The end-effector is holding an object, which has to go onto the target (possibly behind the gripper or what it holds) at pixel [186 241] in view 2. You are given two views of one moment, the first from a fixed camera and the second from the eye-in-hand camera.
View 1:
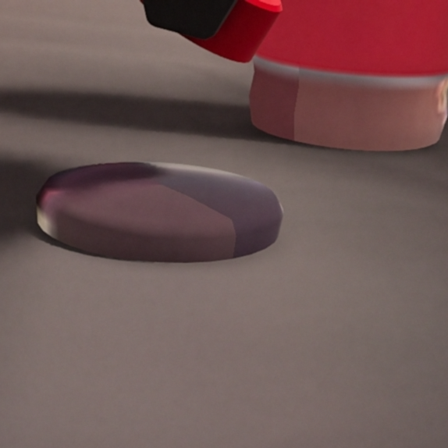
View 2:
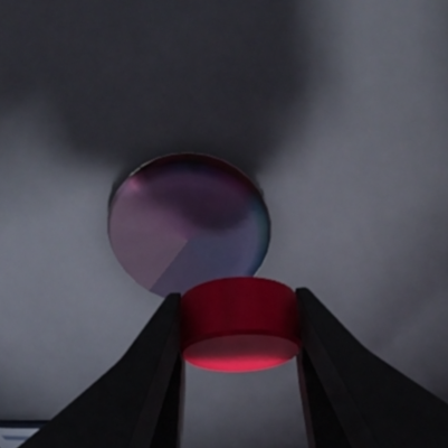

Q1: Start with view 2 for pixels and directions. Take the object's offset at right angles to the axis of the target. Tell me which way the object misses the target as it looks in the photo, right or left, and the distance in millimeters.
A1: Right, 15.7 millimeters
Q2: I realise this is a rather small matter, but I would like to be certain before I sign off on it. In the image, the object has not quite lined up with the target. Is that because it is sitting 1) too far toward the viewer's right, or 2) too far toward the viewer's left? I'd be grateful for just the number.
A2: 1
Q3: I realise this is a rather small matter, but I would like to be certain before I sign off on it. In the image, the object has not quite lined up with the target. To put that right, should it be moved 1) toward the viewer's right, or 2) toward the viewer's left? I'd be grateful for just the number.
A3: 2
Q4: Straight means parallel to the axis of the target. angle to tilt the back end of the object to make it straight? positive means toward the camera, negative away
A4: +27°
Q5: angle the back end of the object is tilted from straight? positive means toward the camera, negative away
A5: -27°
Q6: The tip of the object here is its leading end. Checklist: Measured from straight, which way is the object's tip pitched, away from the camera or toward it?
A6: The tip is pitched 27° toward the camera.
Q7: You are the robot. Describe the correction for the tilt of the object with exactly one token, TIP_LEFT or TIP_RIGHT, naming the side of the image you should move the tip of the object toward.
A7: TIP_RIGHT
